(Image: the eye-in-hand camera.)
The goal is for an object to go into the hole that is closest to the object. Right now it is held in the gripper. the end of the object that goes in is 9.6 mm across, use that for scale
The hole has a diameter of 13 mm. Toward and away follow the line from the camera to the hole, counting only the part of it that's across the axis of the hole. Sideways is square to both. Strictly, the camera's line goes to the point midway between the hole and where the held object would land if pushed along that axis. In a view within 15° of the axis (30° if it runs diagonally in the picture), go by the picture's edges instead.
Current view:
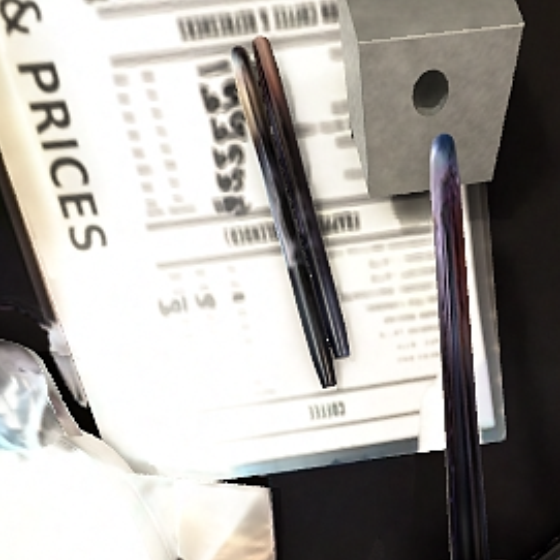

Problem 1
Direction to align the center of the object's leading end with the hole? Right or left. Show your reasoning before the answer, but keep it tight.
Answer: Leading end at [443, 145], hole at [430, 94]
Gap along the axis ≈ 25.2 mm
Pushed straight in, it lands at [425, 88]
Its miss has a component of 3.6 px left
Scale that way ≈ 3.28 px/mm
Offset = 3.6 / 3.28 = 1.1 mm
So: Right
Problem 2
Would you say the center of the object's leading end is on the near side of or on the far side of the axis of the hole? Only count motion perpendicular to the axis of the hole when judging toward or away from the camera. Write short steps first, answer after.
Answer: Leading end at [443, 145], hole at [430, 94]
Gap along the axis ≈ 25.2 mm
Pushed straight in, it lands at [425, 88]
Its miss has a component of 8.5 px to the near side
Scale that way ≈ 3.38 px/mm
Offset = 8.5 / 3.38 = 2.5 mm
So: Near side
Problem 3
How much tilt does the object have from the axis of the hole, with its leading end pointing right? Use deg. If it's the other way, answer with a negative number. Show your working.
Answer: Leading end at [443, 145]
50 mm back along its center line: [452, 283]
If it were straight, that would be at [484, 273]
The difference has a component of 33.4 px left
At about 3.52 px/mm, that's 33.4 / 3.52 = 9.5 mm
Its rear end leans asin(9.5 / 50) = 11° that way, so its leading end points right
So: 11
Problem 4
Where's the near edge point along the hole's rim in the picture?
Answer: [423, 72]
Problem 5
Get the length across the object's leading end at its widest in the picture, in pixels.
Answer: 28 px
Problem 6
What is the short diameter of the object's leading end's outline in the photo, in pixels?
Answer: 24 px
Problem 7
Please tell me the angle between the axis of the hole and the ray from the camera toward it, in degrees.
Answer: 34°
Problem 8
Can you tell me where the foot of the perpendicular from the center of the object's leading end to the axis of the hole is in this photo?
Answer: [448, 151]
